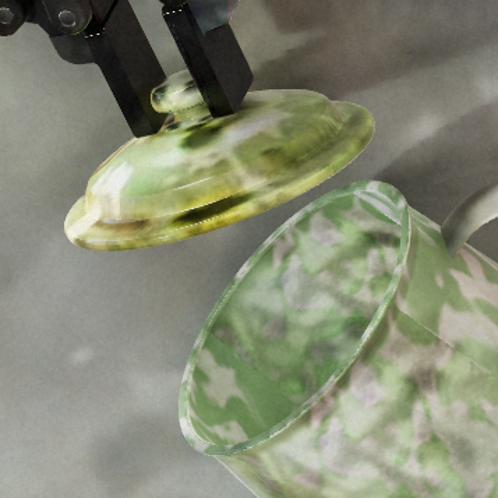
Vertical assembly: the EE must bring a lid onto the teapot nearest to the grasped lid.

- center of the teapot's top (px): (290,314)
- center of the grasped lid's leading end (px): (221,180)
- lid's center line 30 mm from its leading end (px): (186,87)
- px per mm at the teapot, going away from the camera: 1.5
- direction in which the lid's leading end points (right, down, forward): [0.35, 0.90, 0.25]
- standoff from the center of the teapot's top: 0.035 m
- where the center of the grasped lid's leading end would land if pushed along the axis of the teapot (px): (307,249)
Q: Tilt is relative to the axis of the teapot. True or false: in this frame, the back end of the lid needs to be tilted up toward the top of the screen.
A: False
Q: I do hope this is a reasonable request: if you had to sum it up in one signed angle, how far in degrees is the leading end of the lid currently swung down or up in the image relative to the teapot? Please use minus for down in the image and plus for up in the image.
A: -30°
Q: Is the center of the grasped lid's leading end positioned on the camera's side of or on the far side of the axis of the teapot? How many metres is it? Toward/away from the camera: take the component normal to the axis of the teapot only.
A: far side, 0.019 m
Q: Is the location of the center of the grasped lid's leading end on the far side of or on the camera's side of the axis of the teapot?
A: far side
